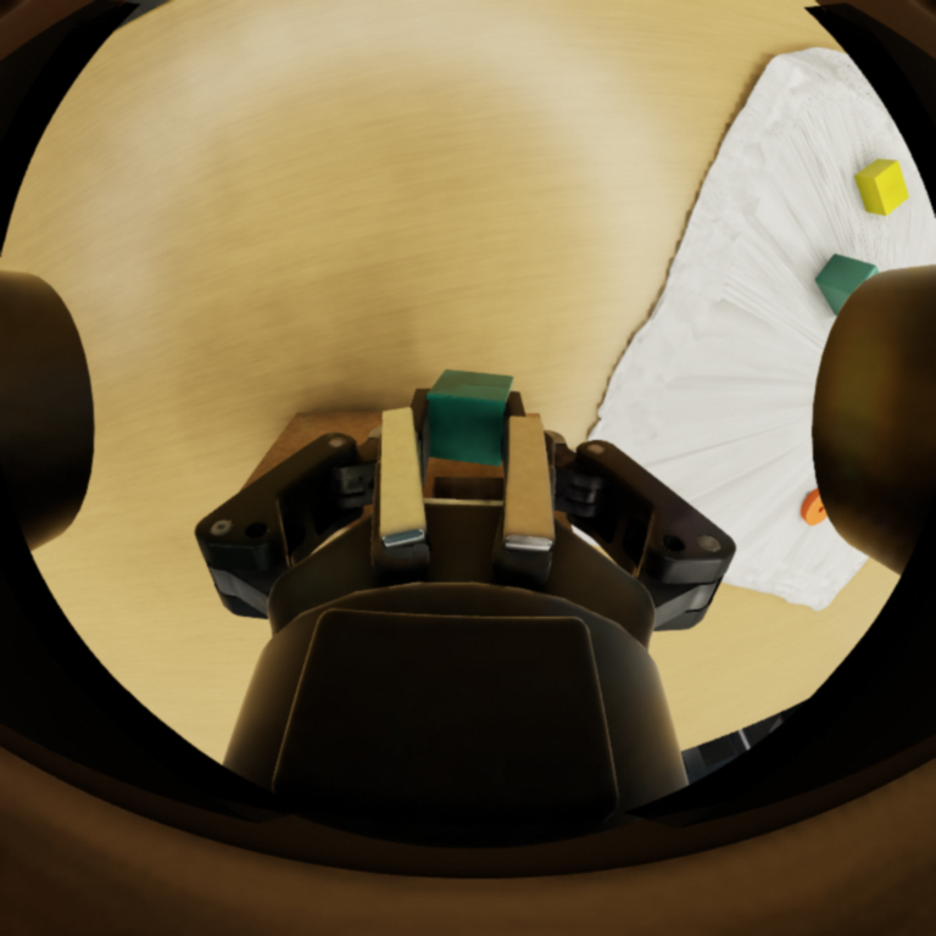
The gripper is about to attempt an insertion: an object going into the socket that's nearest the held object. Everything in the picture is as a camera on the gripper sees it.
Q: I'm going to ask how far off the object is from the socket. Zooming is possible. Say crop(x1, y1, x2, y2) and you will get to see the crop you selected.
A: crop(340, 330, 580, 570)
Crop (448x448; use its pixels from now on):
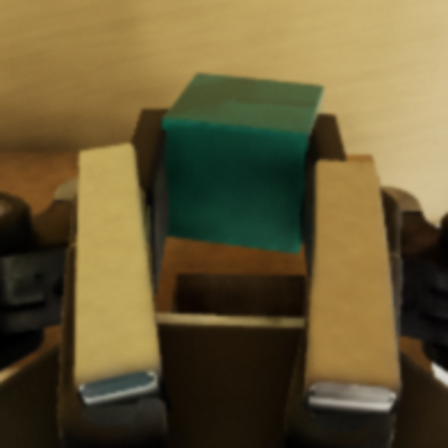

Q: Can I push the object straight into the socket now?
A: Not yet. Twist the object 12° counterclockwise, as seen from its back end. Shift the object 13 mm closer to the camera. Then slide it straight in.

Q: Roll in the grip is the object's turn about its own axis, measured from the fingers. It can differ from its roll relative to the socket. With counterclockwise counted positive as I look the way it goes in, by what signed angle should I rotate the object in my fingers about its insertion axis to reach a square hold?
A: 11°

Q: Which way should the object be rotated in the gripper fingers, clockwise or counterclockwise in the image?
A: Counterclockwise

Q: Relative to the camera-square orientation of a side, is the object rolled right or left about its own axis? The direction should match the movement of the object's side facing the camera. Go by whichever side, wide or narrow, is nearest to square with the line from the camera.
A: Left
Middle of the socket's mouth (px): (240, 308)
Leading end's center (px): (243, 215)
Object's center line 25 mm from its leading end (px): (246, 110)
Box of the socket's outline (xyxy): [166, 273, 312, 348]
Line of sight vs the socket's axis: 56°
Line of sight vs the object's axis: 60°
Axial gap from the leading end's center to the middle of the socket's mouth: 16 mm
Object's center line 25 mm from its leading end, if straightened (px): (244, 109)
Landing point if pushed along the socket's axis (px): (242, 277)
